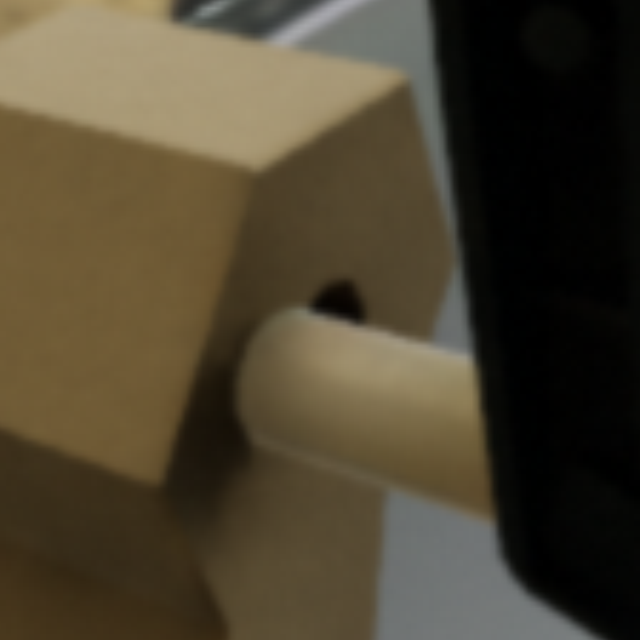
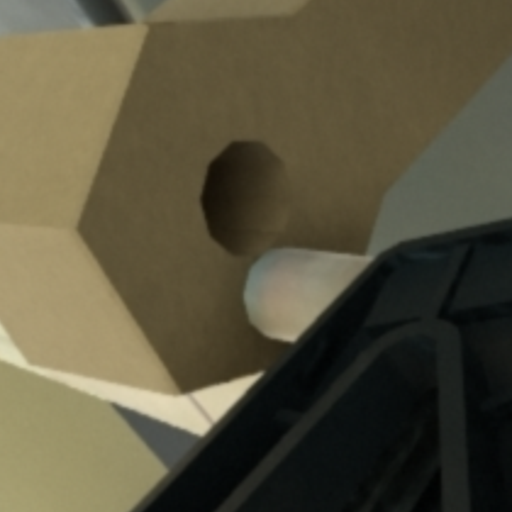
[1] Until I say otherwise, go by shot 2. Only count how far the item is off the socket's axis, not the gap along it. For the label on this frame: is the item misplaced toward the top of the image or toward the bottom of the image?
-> Bottom

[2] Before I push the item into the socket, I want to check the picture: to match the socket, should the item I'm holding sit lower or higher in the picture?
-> higher

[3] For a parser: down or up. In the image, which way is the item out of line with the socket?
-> down

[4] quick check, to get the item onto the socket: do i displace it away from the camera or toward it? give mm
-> toward the camera, 3.1 mm

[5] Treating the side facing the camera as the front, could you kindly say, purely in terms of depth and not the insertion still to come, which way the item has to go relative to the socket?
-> Toward the front

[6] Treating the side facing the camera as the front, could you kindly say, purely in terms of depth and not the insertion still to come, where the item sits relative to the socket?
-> Behind it
